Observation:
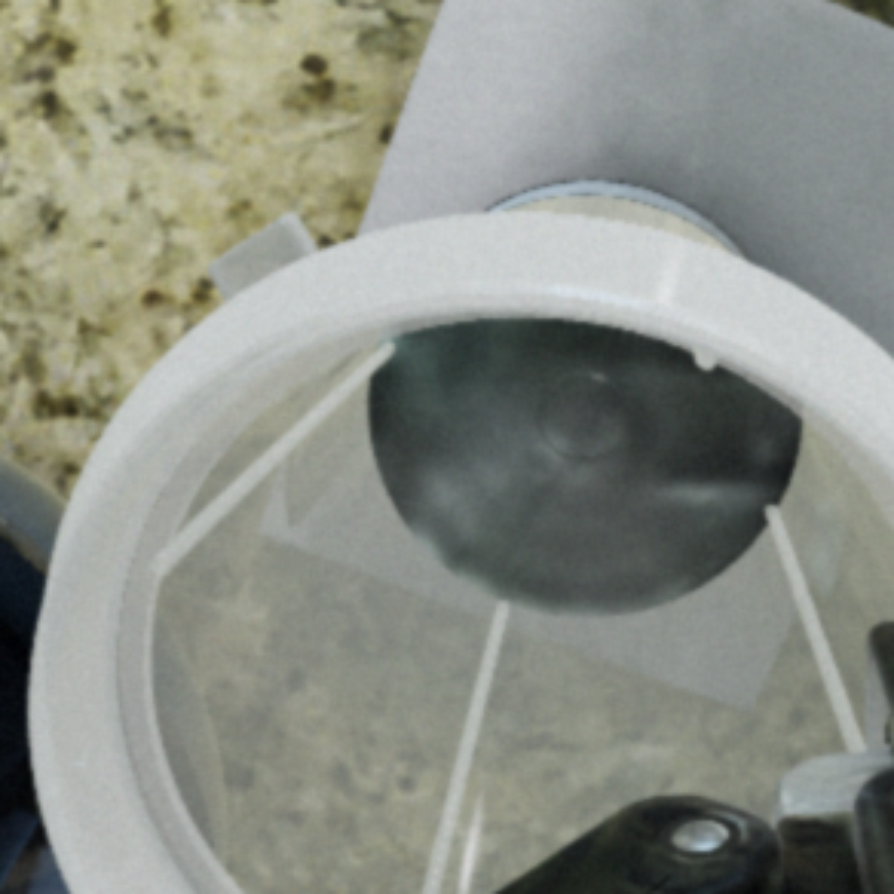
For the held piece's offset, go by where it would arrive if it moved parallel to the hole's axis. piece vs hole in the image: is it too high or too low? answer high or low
high
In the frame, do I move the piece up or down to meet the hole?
down
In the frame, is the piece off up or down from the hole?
up
